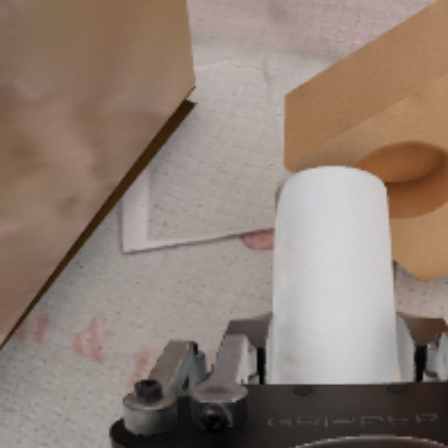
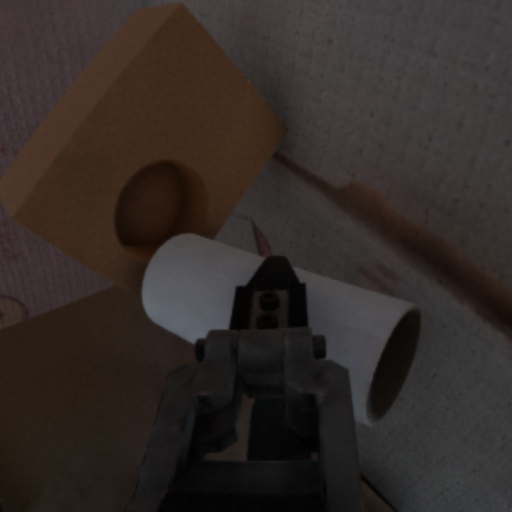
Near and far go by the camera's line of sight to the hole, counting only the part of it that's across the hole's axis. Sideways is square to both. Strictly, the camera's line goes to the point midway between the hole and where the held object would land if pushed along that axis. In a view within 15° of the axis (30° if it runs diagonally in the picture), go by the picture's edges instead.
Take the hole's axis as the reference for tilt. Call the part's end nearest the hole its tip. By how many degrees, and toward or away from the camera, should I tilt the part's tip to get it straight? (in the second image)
8 degrees, away from the camera.
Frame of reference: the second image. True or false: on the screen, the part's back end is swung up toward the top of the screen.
True
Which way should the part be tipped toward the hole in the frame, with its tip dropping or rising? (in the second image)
rising
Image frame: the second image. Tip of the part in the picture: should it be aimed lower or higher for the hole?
higher
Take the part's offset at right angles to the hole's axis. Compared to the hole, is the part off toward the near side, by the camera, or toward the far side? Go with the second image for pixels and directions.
Toward the far side, 21 mm.
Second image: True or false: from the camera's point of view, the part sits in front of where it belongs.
False
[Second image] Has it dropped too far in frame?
Yes
